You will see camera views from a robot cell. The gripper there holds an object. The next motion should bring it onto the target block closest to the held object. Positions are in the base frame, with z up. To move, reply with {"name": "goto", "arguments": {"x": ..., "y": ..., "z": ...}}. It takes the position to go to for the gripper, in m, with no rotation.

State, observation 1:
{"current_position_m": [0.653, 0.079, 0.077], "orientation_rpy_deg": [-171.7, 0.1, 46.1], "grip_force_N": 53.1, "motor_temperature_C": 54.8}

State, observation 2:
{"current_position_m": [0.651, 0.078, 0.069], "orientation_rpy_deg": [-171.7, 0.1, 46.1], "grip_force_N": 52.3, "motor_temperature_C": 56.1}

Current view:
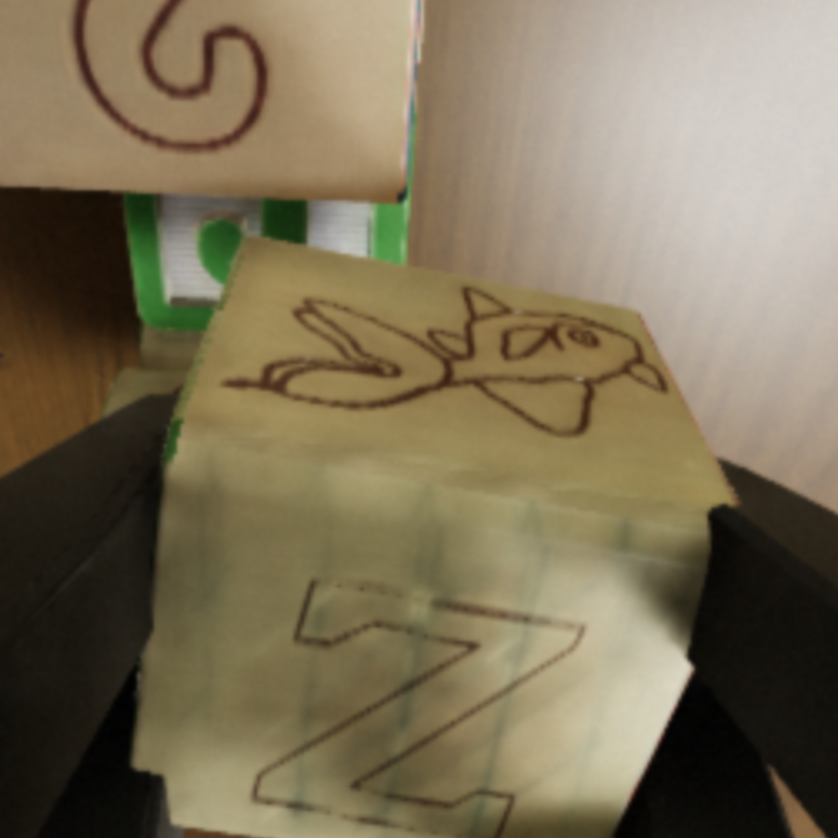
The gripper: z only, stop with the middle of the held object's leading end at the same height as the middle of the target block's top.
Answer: {"name": "goto", "arguments": {"x": 0.651, "y": 0.078, "z": 0.038}}

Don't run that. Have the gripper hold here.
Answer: {"name": "goto", "arguments": {"x": 0.651, "y": 0.078, "z": 0.069}}

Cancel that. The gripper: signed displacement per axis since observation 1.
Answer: [-0.002, -0.001, -0.008]
